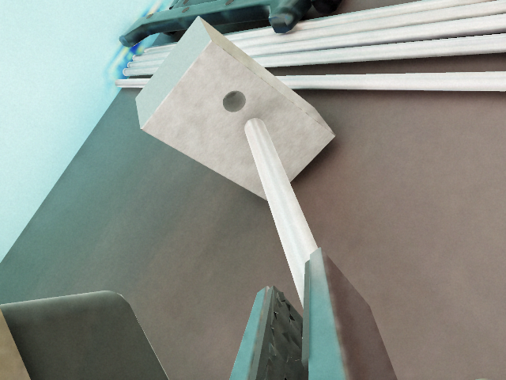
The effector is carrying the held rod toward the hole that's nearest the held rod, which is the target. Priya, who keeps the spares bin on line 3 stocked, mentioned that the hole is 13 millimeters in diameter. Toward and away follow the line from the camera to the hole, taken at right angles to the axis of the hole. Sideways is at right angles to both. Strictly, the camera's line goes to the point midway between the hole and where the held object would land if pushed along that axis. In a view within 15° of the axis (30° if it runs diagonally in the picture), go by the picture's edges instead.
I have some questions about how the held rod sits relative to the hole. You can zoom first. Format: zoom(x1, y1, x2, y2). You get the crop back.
zoom(170, 50, 290, 170)
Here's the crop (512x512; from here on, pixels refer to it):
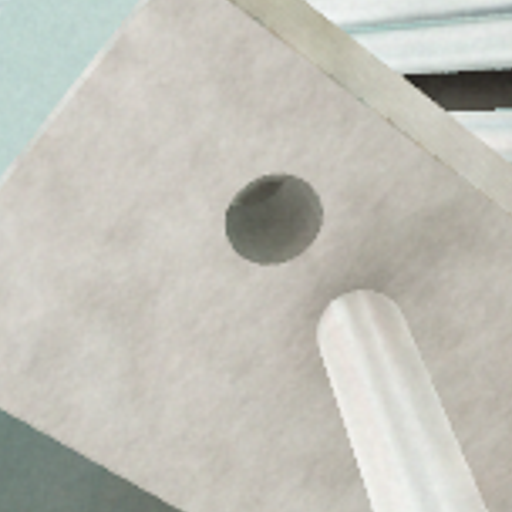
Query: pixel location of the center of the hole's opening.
[274, 219]
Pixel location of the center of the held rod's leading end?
[360, 331]
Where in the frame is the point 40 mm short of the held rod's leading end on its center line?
[413, 470]
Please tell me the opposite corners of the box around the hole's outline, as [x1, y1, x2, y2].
[224, 173, 323, 264]
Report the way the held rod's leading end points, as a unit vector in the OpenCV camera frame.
[-0.15, -0.51, 0.85]
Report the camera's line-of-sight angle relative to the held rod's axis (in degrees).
25°
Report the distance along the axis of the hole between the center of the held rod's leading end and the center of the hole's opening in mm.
11.4 mm
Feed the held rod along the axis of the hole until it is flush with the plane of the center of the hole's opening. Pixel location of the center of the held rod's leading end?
[338, 288]
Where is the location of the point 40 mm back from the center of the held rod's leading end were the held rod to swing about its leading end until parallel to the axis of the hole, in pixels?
[453, 506]
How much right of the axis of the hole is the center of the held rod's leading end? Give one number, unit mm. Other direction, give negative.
3.3
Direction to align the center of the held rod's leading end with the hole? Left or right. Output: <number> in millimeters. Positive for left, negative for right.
3.3
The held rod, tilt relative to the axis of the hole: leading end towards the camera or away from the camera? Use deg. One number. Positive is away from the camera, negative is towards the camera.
10
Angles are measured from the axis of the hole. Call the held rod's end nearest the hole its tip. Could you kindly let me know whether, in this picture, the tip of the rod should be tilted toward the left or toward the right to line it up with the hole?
The tip should be tilted toward the left.
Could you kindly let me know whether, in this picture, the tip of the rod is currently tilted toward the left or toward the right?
The tip is tilted toward the right.
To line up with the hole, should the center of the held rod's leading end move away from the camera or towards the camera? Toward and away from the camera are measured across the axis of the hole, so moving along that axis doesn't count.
Towards
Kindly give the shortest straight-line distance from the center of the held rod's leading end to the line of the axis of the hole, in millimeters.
14.2 mm
